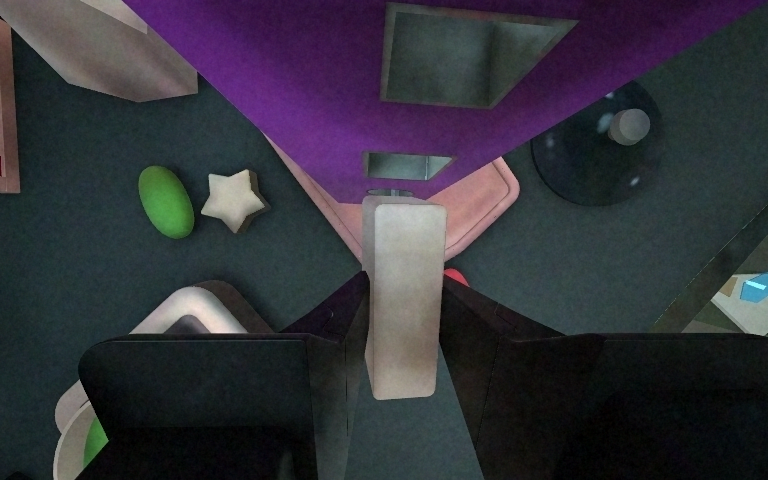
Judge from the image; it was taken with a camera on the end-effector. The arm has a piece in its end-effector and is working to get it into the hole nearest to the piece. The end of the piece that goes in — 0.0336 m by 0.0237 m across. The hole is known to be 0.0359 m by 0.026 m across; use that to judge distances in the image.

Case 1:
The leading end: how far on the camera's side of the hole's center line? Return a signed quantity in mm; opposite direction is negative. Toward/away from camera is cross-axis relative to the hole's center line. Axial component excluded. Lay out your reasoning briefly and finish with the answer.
Leading end at (399,198), hole at (403,169)
Gap along the axis ≈ 10.9 mm
Pushed straight in, it lands at (401,167)
Its miss has a component of 1.1 px nearer to the camera
Scale that way ≈ 0.68 px/mm
Offset = 1.1 / 0.68 = 1.6 mm
Answer: +1.6
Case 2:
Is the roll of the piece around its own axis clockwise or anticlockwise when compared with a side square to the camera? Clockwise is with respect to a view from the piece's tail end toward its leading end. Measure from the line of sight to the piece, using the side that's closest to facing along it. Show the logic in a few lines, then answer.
Across its leading end, its midline runs from (368,198) to (429,198)
Square to the camera, that would run from (368,197) to (431,199)
So it's rolled about 15° clockwise
Answer: Clockwise
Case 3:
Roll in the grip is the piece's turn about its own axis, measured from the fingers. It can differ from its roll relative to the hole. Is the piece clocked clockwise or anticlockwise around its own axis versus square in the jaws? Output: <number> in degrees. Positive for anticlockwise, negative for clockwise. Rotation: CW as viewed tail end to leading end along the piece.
-9
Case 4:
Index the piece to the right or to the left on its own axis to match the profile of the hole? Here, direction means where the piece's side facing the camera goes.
Left
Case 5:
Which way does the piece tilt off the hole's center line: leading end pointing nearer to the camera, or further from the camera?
Nearer
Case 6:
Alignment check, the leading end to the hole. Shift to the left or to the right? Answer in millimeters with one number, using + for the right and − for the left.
+0.6
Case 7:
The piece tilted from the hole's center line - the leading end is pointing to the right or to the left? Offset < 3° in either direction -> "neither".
neither
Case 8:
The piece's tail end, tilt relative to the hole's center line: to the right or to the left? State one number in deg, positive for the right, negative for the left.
+1
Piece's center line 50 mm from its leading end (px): (394,323)
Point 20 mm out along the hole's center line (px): (400,224)
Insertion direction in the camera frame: [0.05, -1.00, -0.03]
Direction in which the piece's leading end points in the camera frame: [0.03, -0.97, -0.24]
